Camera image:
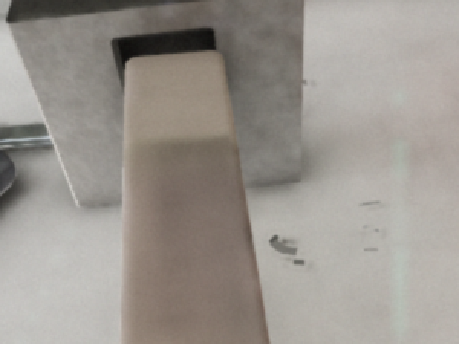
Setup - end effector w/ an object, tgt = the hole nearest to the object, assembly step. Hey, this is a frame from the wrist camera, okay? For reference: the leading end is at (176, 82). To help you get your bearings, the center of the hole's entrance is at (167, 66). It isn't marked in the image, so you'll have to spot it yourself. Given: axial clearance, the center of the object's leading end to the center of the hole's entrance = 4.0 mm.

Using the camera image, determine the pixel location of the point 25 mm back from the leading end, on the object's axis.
(179, 126)
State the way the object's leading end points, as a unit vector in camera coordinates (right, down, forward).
[-0.07, -0.74, 0.67]
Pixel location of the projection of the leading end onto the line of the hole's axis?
(167, 72)
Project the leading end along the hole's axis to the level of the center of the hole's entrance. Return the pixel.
(176, 75)
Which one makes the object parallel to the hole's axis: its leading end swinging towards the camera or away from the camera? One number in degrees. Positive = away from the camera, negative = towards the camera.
-1
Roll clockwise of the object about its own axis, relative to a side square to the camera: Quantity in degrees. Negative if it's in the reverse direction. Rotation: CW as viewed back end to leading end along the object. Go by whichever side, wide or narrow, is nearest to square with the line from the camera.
-3
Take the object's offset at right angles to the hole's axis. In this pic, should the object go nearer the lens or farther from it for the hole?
Nearer
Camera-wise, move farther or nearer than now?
Nearer
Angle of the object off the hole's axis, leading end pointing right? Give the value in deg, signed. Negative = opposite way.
0
